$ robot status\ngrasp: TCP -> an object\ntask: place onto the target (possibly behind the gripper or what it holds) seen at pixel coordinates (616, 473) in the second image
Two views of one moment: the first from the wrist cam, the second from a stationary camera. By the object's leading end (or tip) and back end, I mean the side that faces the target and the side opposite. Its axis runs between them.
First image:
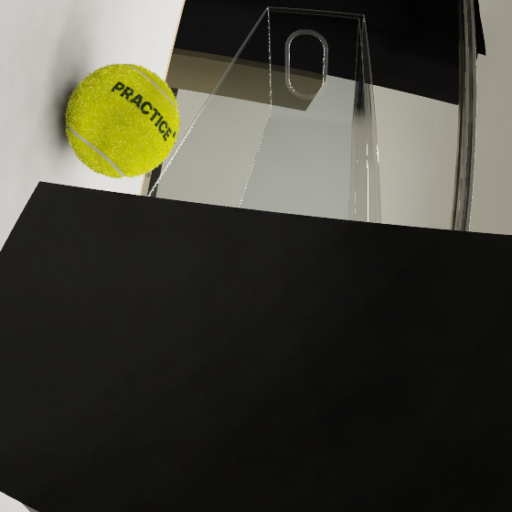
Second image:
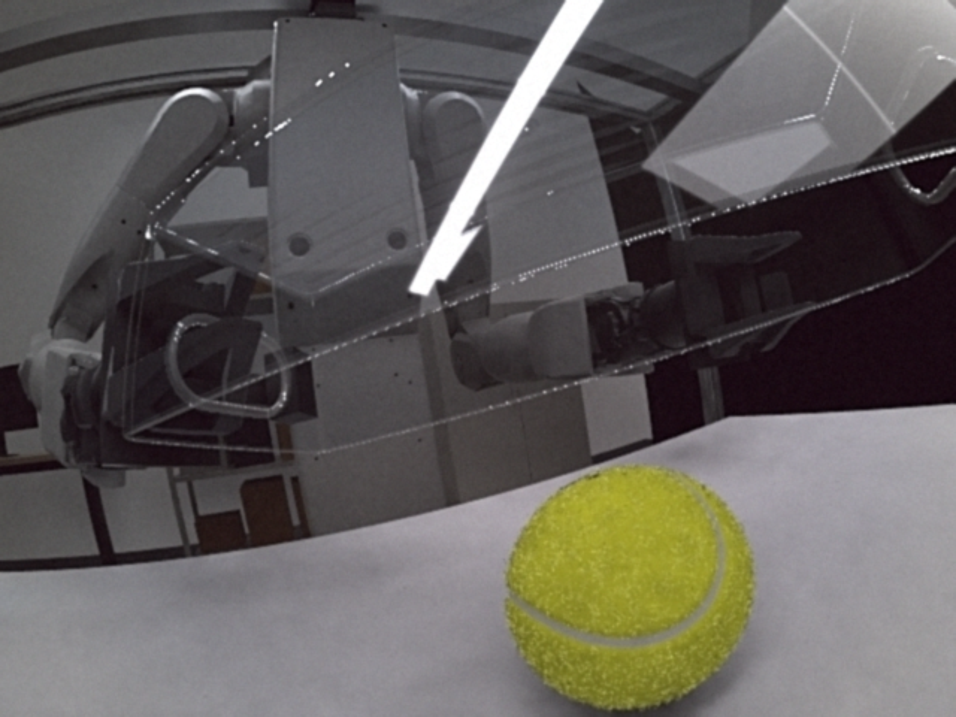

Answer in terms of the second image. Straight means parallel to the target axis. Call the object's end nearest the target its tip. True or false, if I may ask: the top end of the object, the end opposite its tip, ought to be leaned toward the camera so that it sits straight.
True
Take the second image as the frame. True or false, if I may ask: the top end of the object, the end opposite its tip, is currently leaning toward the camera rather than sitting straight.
False
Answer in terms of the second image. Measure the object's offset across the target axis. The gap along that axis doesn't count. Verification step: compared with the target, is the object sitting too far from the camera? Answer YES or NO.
NO
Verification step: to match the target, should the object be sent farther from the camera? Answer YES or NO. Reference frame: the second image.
YES
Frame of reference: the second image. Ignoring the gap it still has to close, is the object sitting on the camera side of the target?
Yes
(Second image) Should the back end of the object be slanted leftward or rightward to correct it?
It should be slanted rightward.
